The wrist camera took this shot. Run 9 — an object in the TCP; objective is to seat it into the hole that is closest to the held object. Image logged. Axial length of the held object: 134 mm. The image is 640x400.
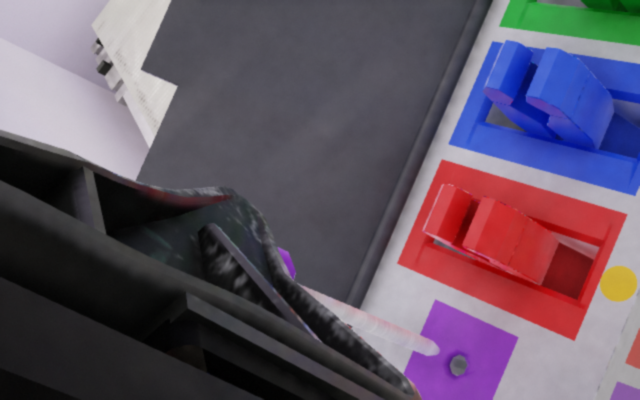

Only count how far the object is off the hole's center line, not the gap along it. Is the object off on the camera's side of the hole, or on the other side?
the camera's side
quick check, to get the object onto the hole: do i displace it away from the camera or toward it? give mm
away from the camera, 2.1 mm
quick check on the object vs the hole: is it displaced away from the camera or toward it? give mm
toward the camera, 2.1 mm
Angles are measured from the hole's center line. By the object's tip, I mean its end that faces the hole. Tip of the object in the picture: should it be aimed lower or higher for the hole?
higher
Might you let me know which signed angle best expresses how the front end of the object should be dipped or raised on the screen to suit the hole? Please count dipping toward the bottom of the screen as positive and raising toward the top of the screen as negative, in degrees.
-4°
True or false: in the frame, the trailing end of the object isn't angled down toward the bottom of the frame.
True
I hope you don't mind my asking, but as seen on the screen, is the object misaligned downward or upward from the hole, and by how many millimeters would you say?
Upward, 2.5 mm
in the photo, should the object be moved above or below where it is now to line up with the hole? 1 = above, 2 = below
2
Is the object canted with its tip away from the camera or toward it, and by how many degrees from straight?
Tip toward the camera, 9°
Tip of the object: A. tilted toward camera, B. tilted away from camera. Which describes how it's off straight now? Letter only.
A
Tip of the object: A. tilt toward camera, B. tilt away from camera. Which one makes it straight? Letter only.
B
